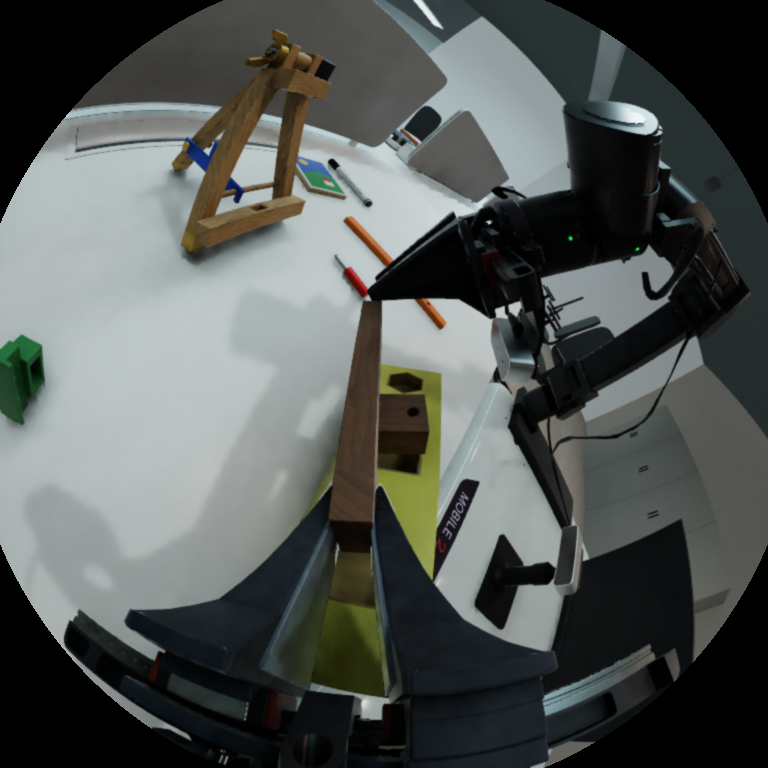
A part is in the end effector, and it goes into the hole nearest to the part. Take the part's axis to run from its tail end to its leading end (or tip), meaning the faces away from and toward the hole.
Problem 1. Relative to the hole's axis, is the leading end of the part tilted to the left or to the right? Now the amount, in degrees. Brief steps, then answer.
Leading end at (396, 435)
50 mm back along its center line: (400, 366)
If it were straight, that would be at (406, 359)
The difference has a component of 4.9 px to the left
At about 2.1 px/mm, that's 4.9 / 2.1 = 2.3 mm
Its tail end leans asin(2.3 / 50) = 3° that way, so its leading end points to the right
=> 3° right
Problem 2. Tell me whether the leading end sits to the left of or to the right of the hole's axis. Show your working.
Leading end at (396, 435), hole at (391, 449)
Gap along the axis ≈ 10.6 mm
Pushed straight in, it lands at (394, 447)
Its miss has a component of 2.6 px to the right
Scale that way ≈ 1.65 px/mm
Offset = 2.6 / 1.65 = 1.6 mm
=> Right
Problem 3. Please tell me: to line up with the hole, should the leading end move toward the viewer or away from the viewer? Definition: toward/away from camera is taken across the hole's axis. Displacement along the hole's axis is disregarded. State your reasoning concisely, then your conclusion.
Leading end at (396, 435), hole at (391, 449)
Gap along the axis ≈ 10.6 mm
Pushed straight in, it lands at (394, 447)
Its miss has a component of 2.6 px away from the viewer
Scale that way ≈ 1.17 px/mm
Offset = 2.6 / 1.17 = 2.2 mm
=> Toward
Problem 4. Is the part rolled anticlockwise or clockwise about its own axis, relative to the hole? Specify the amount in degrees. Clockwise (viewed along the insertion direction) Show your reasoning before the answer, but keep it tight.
Across its leading end, its midline runs from (368, 434) to (423, 435)
Matched to the hole, that would run from (369, 431) to (423, 438)
So it's rolled about 9° anticlockwise
=> 9° anticlockwise
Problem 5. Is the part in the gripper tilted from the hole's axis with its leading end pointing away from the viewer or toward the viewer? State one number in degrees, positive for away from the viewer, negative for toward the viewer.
+7
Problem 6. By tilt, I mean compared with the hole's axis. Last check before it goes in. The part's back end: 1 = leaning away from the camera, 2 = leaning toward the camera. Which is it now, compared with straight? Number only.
2
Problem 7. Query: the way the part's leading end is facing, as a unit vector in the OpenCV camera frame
[-0.01, 0.76, 0.65]
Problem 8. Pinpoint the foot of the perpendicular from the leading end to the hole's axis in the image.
(393, 437)
